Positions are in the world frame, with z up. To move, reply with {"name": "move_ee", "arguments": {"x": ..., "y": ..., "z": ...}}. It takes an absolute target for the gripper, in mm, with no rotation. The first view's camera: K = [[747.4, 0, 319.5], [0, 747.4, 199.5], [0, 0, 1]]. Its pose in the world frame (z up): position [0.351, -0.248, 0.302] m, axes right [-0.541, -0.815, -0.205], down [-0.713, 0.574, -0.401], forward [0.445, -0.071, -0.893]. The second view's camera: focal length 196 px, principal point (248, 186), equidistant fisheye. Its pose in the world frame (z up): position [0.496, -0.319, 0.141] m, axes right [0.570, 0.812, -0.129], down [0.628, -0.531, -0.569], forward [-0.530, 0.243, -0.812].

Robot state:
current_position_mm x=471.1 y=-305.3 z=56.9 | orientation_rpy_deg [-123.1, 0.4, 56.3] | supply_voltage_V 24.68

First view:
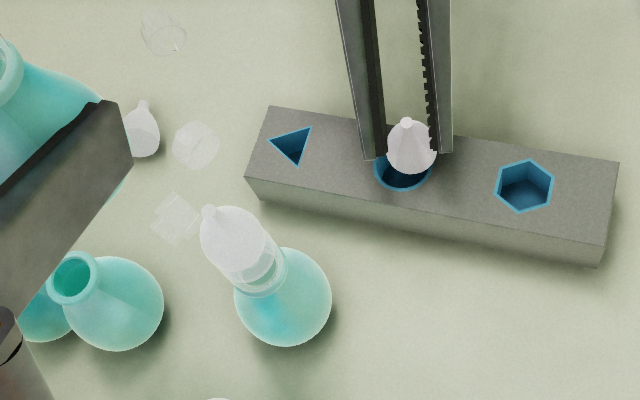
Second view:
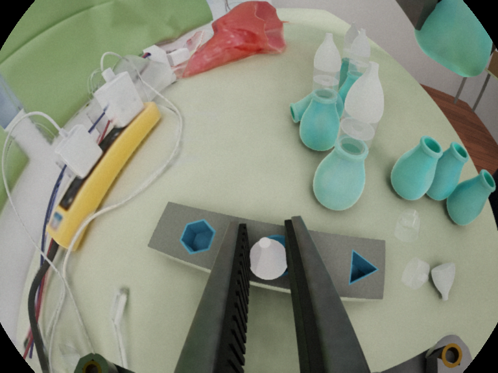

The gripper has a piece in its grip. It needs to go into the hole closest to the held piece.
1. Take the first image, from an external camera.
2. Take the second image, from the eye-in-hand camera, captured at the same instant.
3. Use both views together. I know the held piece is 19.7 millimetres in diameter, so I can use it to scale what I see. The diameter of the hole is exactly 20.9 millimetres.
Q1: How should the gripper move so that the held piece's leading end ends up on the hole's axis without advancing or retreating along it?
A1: {"name": "move_ee", "arguments": {"x": 470.3, "y": -299.8, "z": 56.9}}
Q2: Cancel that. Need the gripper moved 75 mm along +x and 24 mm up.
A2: {"name": "move_ee", "arguments": {"x": 546.1, "y": -305.3, "z": 80.9}}
